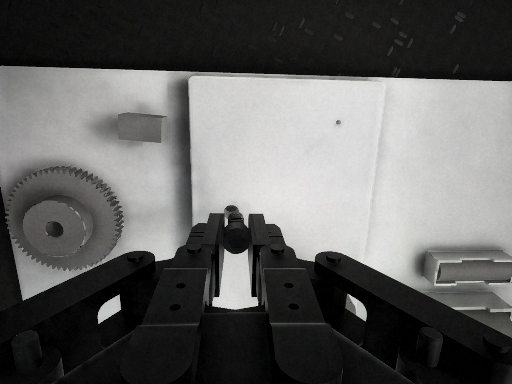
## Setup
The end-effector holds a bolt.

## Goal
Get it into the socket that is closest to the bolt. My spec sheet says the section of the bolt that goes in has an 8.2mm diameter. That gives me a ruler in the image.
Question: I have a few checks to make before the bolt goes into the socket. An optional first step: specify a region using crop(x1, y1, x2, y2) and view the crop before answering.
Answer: crop(180, 170, 280, 270)
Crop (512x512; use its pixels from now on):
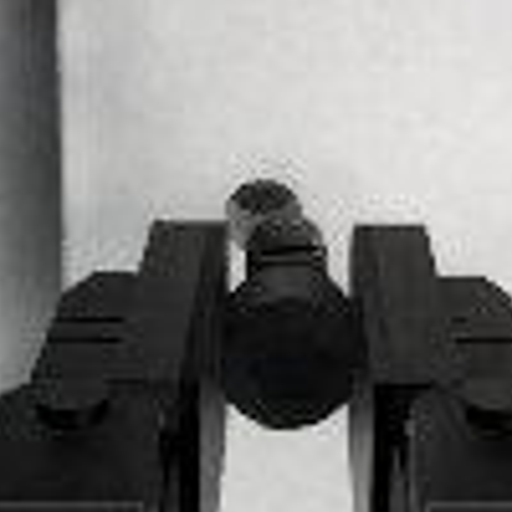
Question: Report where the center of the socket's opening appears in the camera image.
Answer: (262, 218)
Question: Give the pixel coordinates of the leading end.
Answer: (286, 250)
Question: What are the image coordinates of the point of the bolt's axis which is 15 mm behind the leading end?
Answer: (287, 306)
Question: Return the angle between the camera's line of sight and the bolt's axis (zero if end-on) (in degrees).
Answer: 20.8
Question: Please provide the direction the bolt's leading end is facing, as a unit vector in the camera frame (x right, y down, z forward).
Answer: [-0.06, -0.28, 0.96]
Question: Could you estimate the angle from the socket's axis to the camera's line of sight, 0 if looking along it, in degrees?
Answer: 20.1
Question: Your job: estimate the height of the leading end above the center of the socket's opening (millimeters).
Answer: 19
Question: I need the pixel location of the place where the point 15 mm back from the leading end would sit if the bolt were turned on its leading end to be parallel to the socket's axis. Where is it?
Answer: (288, 307)
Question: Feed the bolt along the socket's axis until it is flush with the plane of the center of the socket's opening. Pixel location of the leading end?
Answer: (285, 191)
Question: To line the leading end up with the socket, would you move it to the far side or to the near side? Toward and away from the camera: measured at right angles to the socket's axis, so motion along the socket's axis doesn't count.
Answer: Far side
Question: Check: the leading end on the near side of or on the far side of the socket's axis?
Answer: Near side
